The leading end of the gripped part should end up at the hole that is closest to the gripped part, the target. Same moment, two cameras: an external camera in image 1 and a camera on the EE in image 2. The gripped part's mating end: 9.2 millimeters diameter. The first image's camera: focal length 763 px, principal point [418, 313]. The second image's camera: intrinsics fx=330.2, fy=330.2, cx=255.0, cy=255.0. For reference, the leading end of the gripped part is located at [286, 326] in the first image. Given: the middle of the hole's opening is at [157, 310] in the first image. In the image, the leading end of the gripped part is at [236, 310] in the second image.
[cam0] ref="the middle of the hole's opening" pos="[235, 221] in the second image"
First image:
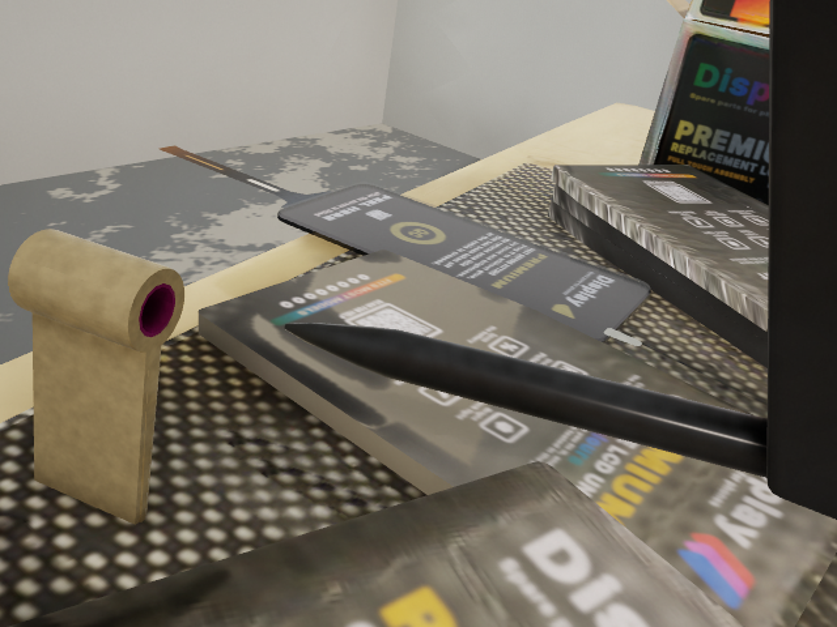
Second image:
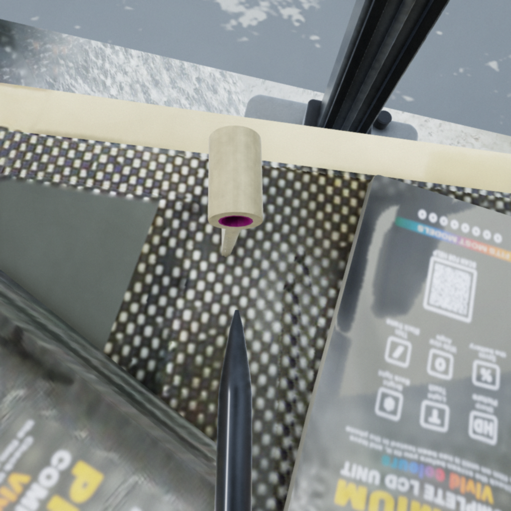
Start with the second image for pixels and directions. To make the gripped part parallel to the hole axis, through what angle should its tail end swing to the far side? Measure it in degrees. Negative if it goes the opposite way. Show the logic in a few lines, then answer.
If it were straight, the gripped part would be seen about 86° from end-on
It's seen about 81° from end-on
Its tail end leans 86 - 81 = 5° to the near side, so its leading end points to the far side
Answer: 5
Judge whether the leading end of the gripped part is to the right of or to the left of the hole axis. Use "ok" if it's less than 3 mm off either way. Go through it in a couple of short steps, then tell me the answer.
Leading end at [236, 310], hole at [235, 221]
Gap along the axis ≈ 29.6 mm
Pushed straight in, it lands at [236, 215]
Its miss has a component of 0.4 px right
Scale that way ≈ 3.09 px/mm
Offset = 0.4 / 3.09 = 0.1 mm
Answer: ok
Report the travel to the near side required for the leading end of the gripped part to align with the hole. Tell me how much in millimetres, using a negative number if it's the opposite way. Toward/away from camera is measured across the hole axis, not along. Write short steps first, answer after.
The second image: leading end at [236, 310], hole at [235, 221]
The first image: leading end at [286, 326], hole at [157, 310]
Let g be the gap along the axis, d the offset away from the second image's camera, and s the offset to the right in the second image
s ≈ 0.1 mm
In the second image it looks 26.0 mm out along the axis: 0.95 g + 0.32 d = 26.0
In the first image it looks -5.3 mm across the axis (down is positive): 0.83 d - 0.56 s = -5.3
Solving: g = 29.5 mm, d = -6.3 mm
Answer: -6.3
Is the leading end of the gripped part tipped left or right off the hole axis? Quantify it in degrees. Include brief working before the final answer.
Leading end at [236, 310]
30 mm back along its center line: [234, 423]
If it were straight, that would be at [237, 420]
The difference has a component of 3.1 px left
At about 3.71 px/mm, that's 3.1 / 3.71 = 0.8 mm
Its tail end leans asin(0.8 / 30) = 2° that way, so its leading end points right
Answer: 2° right
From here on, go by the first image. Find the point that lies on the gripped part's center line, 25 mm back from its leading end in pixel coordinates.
[404, 356]
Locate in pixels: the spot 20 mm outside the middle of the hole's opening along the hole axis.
[241, 339]
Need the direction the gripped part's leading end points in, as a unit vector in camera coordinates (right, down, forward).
[-0.92, -0.21, 0.32]
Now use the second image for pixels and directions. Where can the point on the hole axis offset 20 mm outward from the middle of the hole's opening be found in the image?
[236, 281]
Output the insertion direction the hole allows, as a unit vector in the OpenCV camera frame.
[-0.02, -0.97, 0.22]
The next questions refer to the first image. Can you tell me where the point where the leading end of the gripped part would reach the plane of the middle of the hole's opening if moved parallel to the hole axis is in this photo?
[158, 283]
